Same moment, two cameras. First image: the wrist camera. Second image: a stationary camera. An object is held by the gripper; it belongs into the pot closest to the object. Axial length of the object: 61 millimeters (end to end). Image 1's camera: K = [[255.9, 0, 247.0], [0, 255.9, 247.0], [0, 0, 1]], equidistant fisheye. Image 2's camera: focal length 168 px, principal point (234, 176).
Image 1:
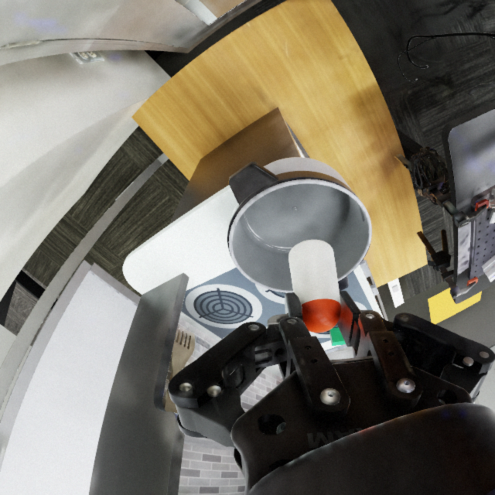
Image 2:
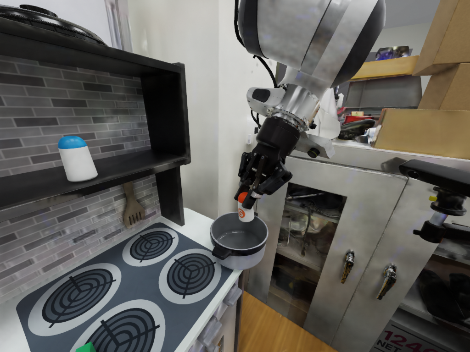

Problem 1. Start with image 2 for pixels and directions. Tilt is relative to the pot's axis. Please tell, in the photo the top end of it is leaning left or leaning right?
left

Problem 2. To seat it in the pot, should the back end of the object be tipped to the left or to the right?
right

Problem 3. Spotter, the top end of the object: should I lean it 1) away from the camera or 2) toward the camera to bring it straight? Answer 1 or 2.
1

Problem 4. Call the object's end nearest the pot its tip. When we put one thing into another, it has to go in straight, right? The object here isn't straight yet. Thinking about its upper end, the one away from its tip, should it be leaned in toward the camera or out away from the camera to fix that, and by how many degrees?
Out away from the camera, 4 degrees.

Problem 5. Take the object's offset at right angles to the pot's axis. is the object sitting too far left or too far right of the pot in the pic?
too far right

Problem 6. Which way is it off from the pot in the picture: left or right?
Right

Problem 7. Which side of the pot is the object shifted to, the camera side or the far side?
The far side, 6.1 mm.

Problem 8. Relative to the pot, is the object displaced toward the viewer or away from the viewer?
Away from the viewer

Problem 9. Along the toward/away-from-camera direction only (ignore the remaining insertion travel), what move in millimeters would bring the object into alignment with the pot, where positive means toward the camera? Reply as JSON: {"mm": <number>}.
{"mm": 6.1}
